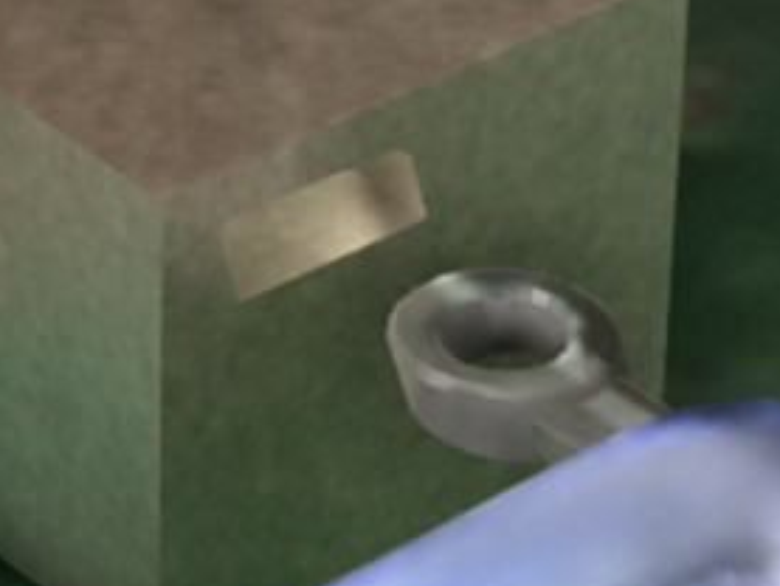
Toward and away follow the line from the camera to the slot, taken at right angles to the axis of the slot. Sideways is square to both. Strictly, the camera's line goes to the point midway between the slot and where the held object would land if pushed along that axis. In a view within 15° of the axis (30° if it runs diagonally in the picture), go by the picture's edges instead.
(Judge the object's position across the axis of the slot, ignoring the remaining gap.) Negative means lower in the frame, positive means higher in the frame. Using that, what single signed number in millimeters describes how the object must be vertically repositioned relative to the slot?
+0.9 mm

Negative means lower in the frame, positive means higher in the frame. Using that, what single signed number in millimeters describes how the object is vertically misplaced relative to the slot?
-0.9 mm

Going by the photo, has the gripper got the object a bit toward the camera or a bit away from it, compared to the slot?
A bit away from the camera, 5.6 mm.

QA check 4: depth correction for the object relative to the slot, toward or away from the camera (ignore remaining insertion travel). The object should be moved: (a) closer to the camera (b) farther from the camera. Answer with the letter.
a

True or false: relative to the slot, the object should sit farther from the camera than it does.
False
